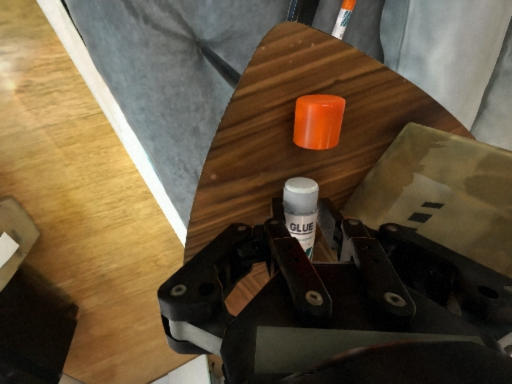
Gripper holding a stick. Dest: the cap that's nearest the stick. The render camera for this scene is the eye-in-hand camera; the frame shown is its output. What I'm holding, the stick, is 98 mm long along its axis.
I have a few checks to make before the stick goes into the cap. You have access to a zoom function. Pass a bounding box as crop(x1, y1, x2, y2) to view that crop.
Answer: crop(230, 110, 370, 250)
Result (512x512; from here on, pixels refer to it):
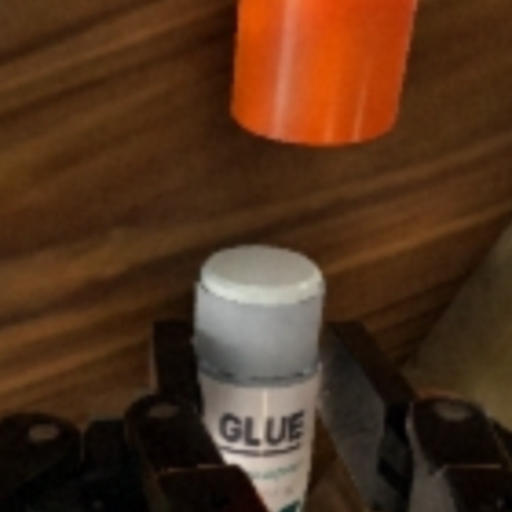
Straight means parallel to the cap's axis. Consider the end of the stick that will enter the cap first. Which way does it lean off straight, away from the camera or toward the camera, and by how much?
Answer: Away from the camera, 8°
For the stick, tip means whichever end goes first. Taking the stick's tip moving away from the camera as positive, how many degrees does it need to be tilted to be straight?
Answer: -8°
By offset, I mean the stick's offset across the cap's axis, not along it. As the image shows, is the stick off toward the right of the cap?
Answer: No
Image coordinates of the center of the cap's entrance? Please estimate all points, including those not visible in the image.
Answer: x=312, y=114
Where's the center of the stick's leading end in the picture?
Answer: x=261, y=264
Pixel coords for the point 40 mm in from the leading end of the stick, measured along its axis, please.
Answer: x=248, y=437
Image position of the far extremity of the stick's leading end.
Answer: x=264, y=244
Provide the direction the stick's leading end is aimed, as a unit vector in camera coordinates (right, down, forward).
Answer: [-0.02, -0.91, -0.42]
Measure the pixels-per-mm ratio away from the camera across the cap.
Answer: 2.1
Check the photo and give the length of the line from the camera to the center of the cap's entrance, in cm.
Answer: 14.8 cm
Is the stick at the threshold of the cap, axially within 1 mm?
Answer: no
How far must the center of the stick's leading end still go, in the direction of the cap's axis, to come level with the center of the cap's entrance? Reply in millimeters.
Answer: 30.5 mm
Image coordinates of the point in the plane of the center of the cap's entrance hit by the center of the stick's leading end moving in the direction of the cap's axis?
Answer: x=275, y=113
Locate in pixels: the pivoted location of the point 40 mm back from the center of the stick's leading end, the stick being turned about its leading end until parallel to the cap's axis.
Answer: x=246, y=420
